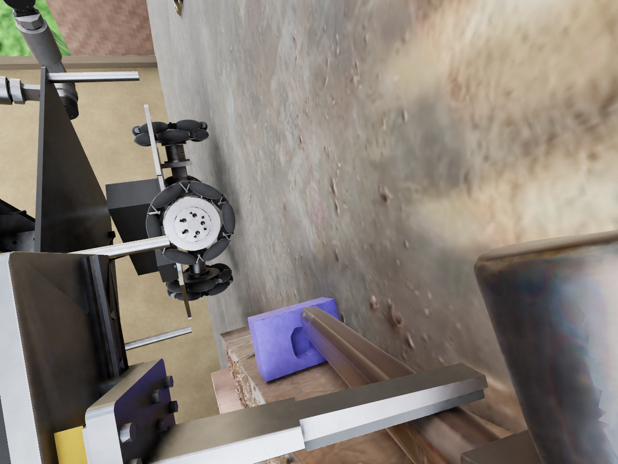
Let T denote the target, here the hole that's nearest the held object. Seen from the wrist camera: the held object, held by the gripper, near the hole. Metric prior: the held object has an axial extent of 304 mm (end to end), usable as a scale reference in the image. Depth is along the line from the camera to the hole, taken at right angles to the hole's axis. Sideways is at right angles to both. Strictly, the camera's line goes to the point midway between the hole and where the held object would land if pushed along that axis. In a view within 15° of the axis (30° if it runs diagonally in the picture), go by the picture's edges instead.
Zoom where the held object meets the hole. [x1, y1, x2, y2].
[270, 260, 400, 390]
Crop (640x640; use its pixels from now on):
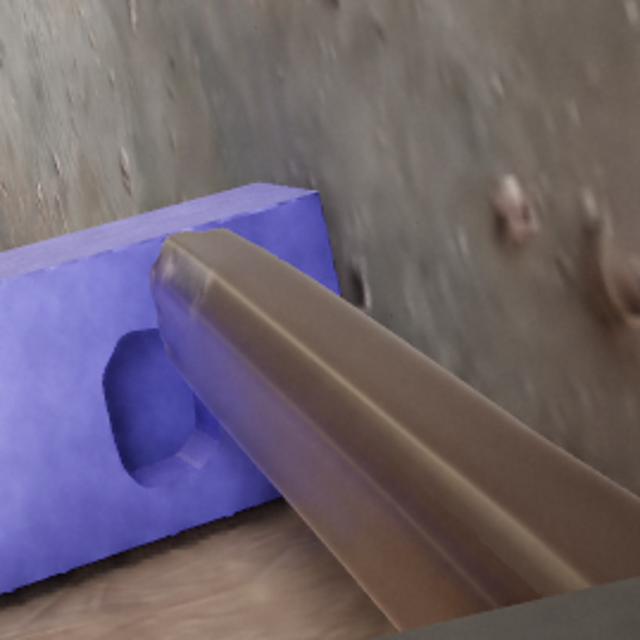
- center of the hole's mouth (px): (162, 403)
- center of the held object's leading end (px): (206, 299)
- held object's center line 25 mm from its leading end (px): (230, 321)
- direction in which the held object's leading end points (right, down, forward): [-0.17, 0.09, 0.98]
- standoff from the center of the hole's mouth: 8.2 mm
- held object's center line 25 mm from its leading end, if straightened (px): (252, 316)
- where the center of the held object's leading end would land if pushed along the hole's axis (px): (192, 294)
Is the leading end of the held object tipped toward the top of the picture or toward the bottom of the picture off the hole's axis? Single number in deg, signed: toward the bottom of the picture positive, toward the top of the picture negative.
-5.8
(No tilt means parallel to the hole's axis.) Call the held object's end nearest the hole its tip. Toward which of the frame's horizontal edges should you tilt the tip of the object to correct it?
Toward the bottom edge
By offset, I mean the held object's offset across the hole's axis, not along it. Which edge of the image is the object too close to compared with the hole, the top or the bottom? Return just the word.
top
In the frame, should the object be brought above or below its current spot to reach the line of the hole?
Below
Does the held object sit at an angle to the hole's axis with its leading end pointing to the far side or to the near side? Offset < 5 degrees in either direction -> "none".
far side
